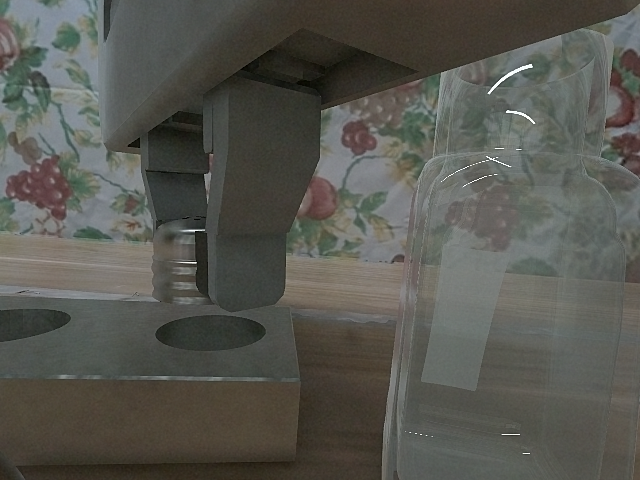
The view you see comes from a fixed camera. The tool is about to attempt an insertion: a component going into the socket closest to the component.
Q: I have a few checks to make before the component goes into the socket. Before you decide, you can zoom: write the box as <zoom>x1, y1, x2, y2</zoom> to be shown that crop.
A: <zoom>80, 190, 290, 400</zoom>
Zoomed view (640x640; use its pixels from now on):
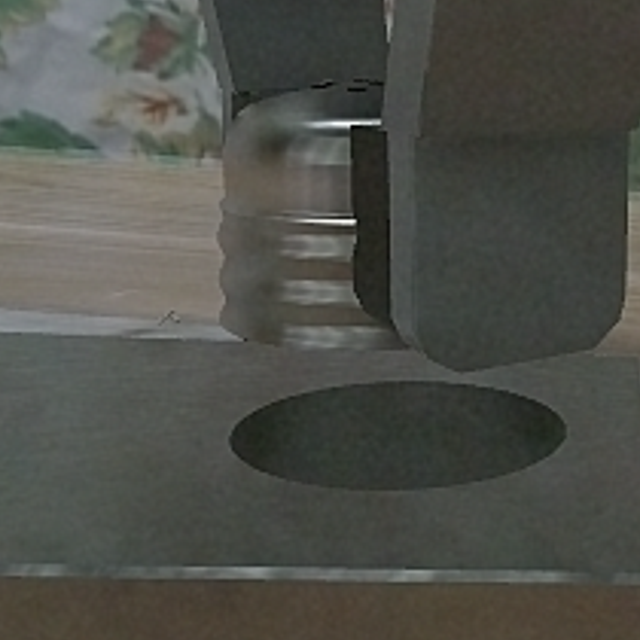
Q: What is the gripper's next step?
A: Swing the component's top 4° to the right, pivoting on its leading end. Shift the component 1 mm to the right and 4 mm away from the viewer. Then slide it straight in.
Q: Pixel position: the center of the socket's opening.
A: [405, 428]
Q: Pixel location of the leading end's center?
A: [399, 304]
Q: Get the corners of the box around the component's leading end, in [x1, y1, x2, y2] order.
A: [219, 269, 565, 350]
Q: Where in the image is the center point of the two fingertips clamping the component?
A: [390, 296]
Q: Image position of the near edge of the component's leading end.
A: [396, 349]
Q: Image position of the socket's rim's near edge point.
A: [403, 490]
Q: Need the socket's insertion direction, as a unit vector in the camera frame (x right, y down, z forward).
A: [-0.07, 0.99, 0.07]
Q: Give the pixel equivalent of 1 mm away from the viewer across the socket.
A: 3.2
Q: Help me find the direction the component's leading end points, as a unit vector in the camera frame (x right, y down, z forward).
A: [-0.02, 0.99, 0.10]
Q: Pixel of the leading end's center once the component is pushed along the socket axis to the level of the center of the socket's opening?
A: [393, 441]
